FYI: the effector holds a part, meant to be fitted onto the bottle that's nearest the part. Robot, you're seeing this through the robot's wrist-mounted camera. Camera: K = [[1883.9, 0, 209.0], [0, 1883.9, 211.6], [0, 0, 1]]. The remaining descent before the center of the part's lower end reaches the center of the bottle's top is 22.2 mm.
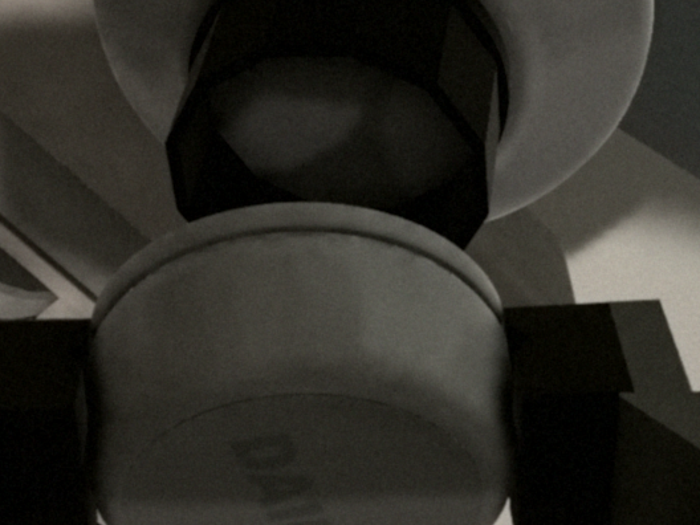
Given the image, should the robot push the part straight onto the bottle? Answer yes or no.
No. Swing the part's back end 12 deg left and 6 deg towards the camera, pivoting on its leading end. Shift the part 0.8 mm left and 2.6 mm towards the camera. Then guide it straight on.
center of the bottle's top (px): [326, 179]
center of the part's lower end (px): [296, 341]
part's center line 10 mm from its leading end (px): [299, 424]
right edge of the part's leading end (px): [500, 356]
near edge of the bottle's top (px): [357, 46]
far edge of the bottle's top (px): [298, 298]
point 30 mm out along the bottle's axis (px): [279, 376]
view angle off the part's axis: 51 deg
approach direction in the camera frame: [0.19, -0.62, 0.76]
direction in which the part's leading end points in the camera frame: [0.00, -0.73, 0.68]
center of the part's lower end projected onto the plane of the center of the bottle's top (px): [329, 199]
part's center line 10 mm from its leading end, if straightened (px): [279, 413]
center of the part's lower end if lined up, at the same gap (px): [292, 320]
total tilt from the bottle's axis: 13 deg
